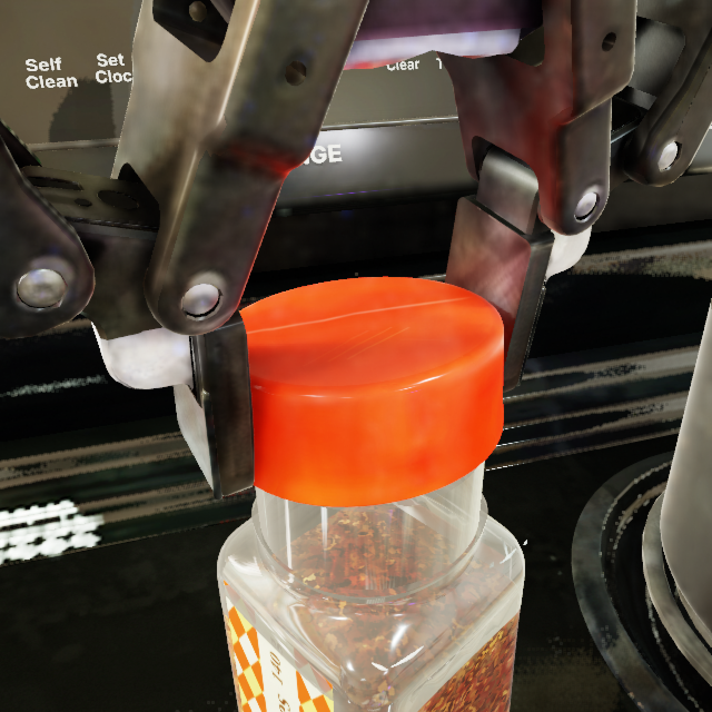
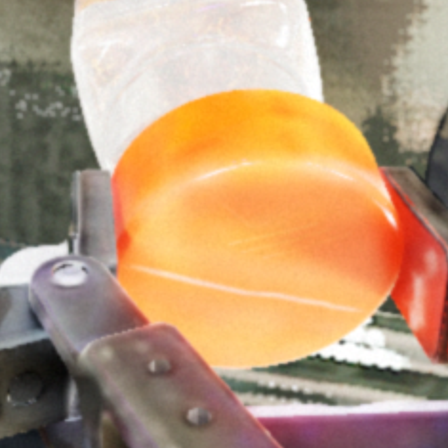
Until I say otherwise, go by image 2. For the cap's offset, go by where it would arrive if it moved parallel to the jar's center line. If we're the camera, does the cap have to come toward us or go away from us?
away from us
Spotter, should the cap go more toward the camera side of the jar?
No
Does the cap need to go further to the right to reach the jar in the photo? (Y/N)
N
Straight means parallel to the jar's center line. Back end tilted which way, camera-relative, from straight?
Away from the camera.
